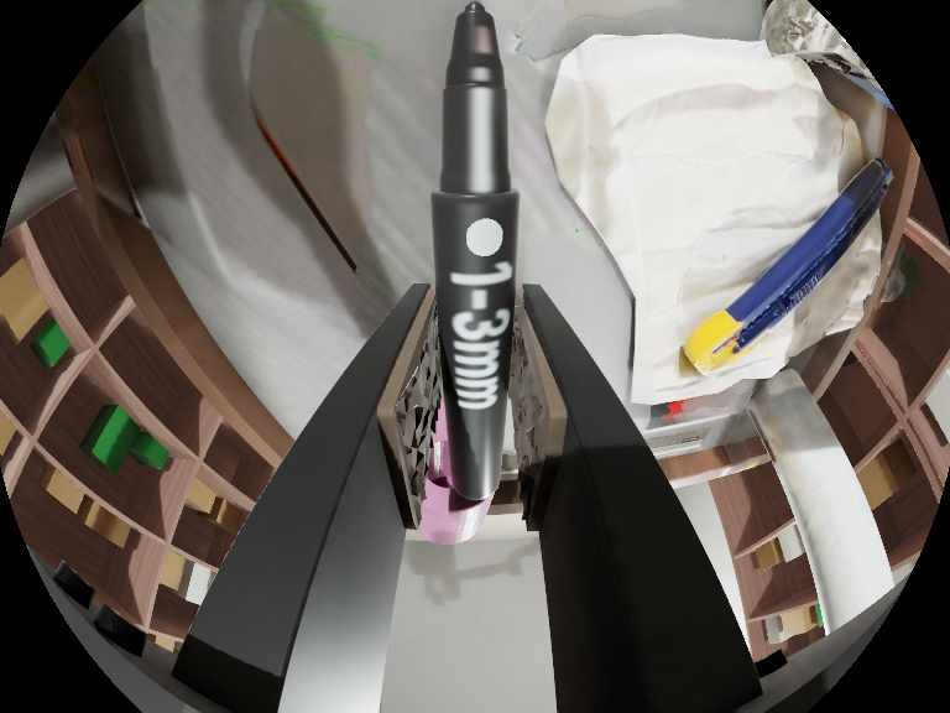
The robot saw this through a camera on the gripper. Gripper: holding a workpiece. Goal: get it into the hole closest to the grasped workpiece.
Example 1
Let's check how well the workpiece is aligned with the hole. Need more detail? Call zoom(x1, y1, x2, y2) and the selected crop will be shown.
zoom(330, 340, 570, 580)
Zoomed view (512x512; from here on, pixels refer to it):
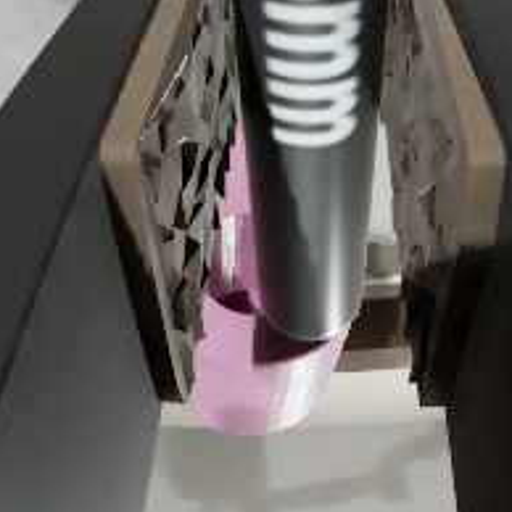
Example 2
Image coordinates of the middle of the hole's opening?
[253, 262]
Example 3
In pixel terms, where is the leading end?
[310, 302]
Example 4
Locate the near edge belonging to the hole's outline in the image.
[244, 314]
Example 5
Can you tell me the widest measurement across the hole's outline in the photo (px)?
118 px
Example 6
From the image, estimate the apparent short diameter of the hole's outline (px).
101 px
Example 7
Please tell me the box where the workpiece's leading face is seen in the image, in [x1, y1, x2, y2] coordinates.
[261, 263, 359, 344]
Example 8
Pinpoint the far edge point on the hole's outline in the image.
[262, 213]
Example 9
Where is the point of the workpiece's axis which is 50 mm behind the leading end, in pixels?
[310, 47]
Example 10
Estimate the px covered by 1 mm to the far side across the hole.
5.3
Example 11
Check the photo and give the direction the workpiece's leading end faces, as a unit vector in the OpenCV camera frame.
[0.00, 0.80, 0.59]
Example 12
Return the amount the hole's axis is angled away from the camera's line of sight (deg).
29 degrees
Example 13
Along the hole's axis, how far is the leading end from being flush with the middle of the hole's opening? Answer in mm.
2.0 mm
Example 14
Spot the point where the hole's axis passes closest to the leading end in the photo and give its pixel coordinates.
[254, 256]
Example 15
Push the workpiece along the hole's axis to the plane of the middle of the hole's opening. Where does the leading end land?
[309, 307]
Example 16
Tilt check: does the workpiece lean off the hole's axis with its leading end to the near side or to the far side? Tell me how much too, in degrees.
Near side, 6 degrees
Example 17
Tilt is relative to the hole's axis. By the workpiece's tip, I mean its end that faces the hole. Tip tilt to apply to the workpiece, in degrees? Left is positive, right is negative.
+6°
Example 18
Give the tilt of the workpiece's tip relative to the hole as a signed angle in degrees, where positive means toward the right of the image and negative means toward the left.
+6°
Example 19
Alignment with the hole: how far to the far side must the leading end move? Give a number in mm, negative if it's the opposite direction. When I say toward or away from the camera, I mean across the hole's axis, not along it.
6.8
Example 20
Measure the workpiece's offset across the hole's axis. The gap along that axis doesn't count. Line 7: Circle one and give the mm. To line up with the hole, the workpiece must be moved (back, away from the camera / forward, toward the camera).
Back, away from the camera, 6.8 mm
